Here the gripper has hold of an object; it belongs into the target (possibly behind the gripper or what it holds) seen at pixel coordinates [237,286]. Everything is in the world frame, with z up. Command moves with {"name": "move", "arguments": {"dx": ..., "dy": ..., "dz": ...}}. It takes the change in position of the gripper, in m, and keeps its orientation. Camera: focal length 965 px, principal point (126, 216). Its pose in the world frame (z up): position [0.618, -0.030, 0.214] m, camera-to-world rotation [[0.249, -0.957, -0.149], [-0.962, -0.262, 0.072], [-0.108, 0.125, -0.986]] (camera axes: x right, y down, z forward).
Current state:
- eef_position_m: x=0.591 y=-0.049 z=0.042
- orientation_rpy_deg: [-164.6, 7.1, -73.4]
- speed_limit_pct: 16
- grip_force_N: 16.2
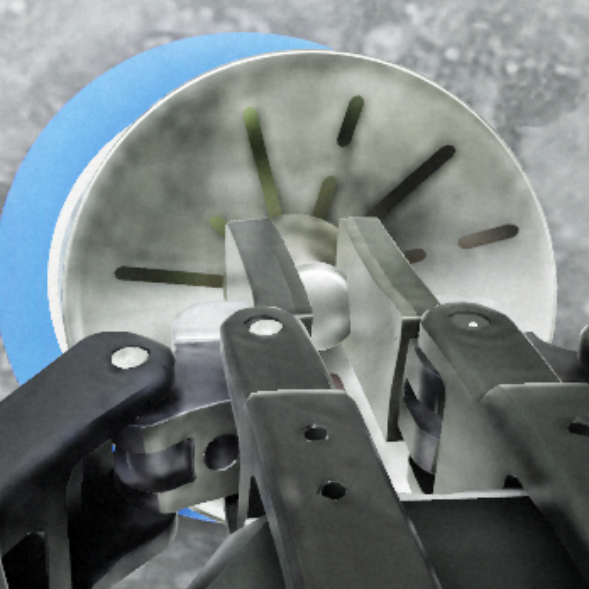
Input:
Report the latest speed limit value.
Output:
16%

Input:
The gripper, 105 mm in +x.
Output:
{"name": "move", "arguments": {"dx": 0.105, "dy": 0.000, "dz": 0.000}}
